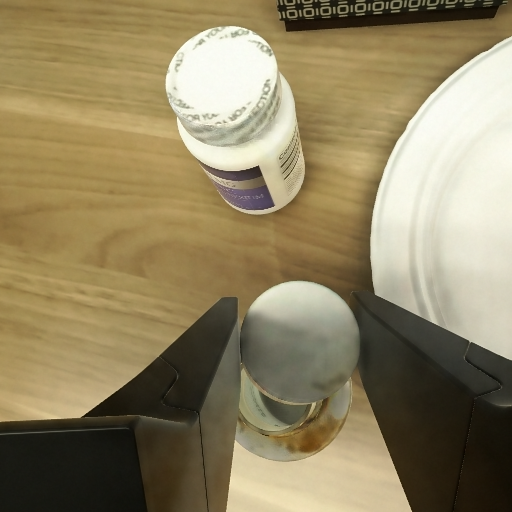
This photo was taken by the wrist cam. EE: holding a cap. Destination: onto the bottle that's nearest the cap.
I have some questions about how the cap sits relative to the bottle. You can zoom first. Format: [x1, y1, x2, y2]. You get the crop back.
[160, 170, 470, 480]
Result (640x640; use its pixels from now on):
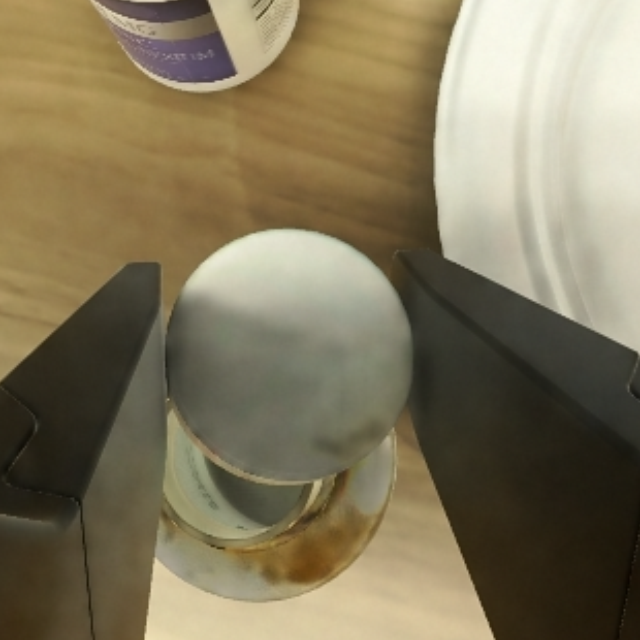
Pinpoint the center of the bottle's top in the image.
(230, 457)
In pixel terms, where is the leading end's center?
(281, 360)
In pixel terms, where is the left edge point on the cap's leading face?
(162, 359)
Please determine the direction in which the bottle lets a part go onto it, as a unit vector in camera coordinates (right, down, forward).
[0.18, 0.23, 0.96]
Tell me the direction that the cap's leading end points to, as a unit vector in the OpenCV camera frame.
[0.00, 0.28, 0.96]
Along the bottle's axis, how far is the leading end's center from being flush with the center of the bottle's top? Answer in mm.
Hard to tell when looking along the axis: probably 8 to 22 mm. A side view would settle it.
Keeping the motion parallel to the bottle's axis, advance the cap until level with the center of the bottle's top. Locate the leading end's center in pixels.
(290, 364)
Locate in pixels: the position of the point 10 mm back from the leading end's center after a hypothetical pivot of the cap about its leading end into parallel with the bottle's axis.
(272, 356)
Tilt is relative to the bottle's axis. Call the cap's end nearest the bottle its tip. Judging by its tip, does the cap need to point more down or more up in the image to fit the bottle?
up
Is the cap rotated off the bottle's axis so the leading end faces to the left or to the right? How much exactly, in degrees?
Left, 10°
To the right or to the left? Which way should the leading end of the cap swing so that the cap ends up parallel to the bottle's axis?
Right
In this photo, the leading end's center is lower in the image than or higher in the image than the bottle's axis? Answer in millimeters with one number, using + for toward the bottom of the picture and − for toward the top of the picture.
-11
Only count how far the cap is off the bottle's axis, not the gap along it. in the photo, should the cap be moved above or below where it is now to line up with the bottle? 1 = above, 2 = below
2
